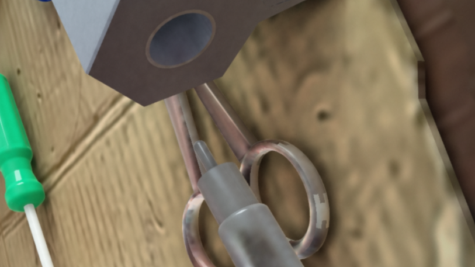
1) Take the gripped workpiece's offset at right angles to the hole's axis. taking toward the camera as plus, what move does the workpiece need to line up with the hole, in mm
+3.2 mm
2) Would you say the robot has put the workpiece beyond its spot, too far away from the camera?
Yes
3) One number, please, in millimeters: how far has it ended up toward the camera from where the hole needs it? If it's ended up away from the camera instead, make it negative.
-3.2 mm
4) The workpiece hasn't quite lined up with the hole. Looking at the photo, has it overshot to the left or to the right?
It has overshot to the left.
